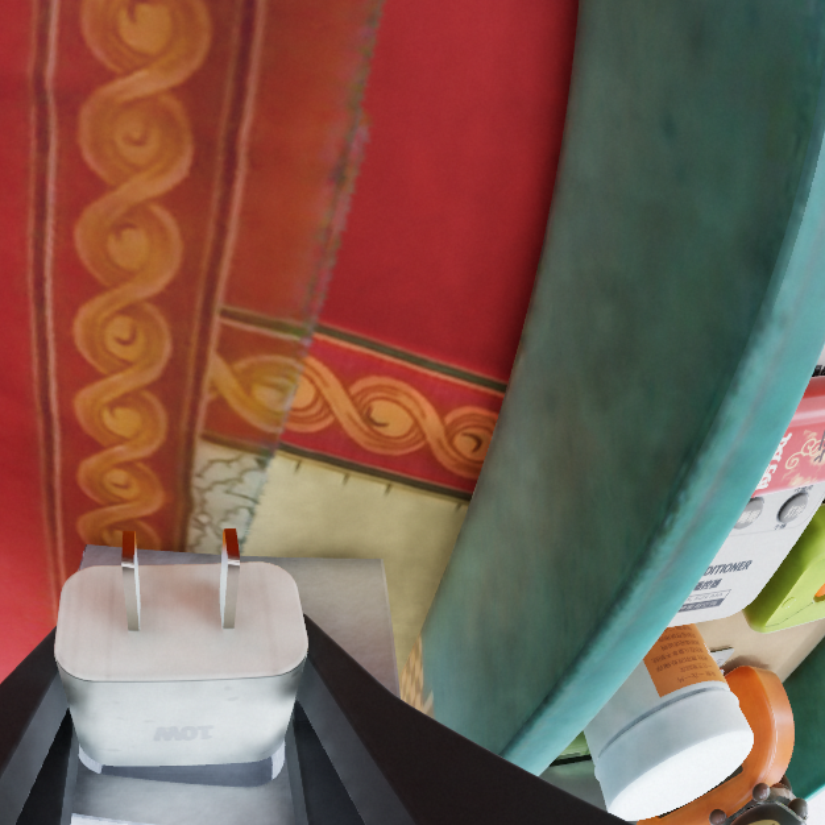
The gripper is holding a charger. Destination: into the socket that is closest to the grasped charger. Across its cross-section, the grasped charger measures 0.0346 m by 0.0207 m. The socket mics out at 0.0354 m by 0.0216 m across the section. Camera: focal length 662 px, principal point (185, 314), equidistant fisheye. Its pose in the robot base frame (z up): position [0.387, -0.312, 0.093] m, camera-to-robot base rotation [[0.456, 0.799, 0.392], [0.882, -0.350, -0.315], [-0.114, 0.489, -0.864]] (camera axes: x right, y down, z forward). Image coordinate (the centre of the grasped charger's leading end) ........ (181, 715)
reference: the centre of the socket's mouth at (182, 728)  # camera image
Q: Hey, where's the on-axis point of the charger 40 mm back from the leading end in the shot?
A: (180, 574)
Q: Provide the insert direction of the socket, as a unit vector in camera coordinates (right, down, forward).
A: [0.02, 0.87, 0.49]
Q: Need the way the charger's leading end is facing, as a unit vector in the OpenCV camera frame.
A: [0.00, 0.88, 0.47]
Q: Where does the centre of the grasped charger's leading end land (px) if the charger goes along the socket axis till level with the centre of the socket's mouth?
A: (181, 720)
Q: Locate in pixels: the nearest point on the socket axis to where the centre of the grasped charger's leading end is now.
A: (182, 723)
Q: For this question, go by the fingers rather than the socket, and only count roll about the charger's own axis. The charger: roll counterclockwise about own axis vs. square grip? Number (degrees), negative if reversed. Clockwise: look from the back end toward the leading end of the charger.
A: +1.4
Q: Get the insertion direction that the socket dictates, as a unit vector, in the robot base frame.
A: [0.90, -0.44, 0.00]
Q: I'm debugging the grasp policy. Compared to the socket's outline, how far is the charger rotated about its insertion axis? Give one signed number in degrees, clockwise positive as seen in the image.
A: -8.1°
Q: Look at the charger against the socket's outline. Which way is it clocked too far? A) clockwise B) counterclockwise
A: B
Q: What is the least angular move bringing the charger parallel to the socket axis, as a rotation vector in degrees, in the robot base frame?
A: [1, 1, 1]
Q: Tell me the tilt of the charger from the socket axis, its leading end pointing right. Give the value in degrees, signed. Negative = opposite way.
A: -1.4
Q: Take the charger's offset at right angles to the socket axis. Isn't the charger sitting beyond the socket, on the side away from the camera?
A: Yes
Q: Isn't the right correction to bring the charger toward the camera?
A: Yes
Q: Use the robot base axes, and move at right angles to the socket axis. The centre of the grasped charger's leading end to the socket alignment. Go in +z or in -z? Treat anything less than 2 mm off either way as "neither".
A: neither
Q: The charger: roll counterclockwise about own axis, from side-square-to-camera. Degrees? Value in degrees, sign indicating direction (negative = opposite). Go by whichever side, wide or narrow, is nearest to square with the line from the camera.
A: +1.6
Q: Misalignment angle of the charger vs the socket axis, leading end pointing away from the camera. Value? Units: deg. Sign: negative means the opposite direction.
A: -1.4
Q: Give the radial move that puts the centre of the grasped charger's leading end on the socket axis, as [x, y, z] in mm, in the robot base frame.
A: [0.2, 0.3, 1.5]
